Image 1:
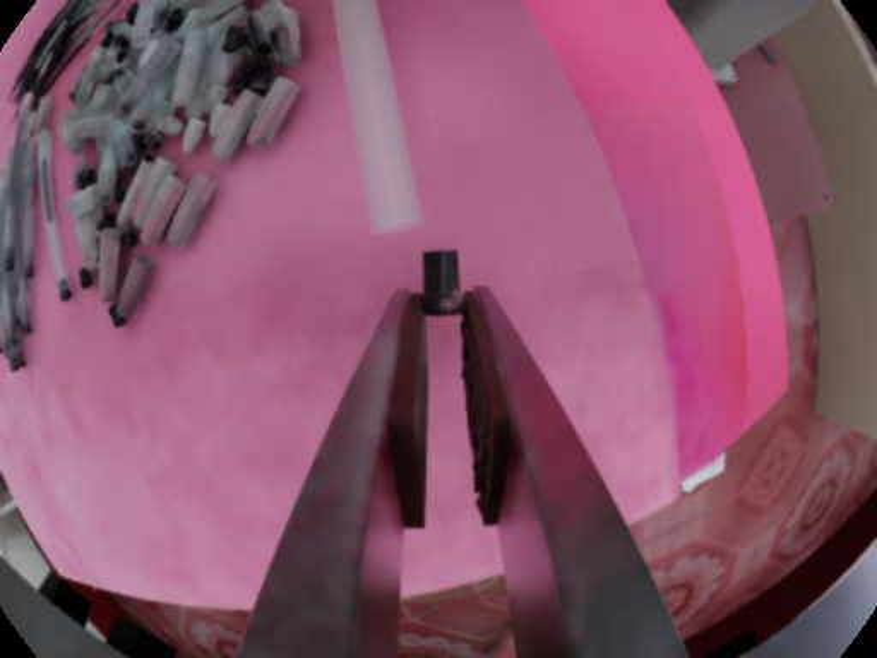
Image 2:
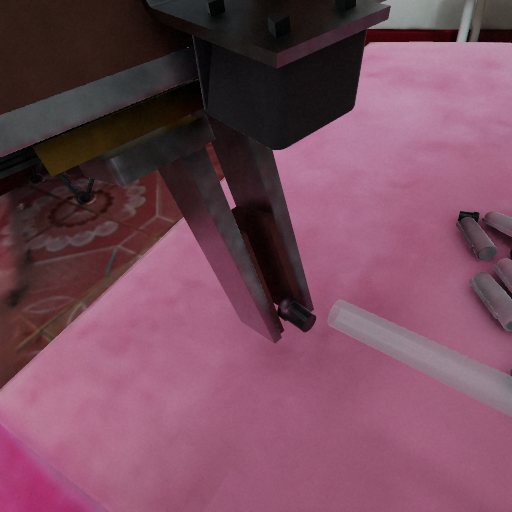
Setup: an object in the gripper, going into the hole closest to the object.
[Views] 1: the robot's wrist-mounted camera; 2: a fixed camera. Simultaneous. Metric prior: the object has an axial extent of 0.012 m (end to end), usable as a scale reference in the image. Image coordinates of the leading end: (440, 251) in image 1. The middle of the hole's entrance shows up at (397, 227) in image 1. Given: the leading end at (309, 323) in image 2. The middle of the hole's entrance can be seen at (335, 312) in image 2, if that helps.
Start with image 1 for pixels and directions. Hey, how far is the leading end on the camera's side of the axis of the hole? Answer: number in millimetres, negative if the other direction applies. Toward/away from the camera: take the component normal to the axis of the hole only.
-2.6
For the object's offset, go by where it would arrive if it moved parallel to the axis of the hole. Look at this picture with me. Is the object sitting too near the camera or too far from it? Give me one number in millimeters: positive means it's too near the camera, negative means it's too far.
-2.6 mm
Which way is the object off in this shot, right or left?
It's off to the right.
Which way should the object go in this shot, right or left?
It should go left.
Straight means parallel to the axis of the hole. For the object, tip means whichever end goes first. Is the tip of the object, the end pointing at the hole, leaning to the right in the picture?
Yes
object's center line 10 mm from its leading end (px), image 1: (442, 303)
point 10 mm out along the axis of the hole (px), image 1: (408, 280)
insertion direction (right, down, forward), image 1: [-0.20, -0.97, -0.16]
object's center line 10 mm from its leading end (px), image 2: (288, 308)
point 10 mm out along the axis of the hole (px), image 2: (309, 300)
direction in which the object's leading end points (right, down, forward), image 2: [0.67, 0.43, -0.61]
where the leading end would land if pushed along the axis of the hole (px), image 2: (324, 331)
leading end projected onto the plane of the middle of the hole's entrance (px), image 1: (433, 222)
